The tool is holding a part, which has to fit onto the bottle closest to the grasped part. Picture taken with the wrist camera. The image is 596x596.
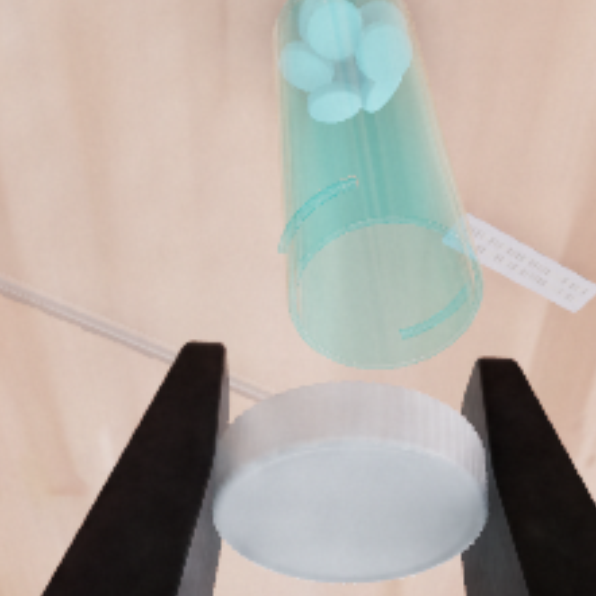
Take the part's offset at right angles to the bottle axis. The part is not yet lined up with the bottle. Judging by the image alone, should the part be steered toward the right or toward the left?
Toward the right

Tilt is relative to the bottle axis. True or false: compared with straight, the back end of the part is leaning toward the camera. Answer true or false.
false

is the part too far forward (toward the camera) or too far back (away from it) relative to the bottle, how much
too far forward, 1 mm

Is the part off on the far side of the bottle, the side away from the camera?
No

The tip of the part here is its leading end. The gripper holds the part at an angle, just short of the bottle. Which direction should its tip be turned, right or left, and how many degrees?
Left, 5 degrees

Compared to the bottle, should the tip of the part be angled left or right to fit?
Left.

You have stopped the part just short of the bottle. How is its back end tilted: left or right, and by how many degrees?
Left, 5°
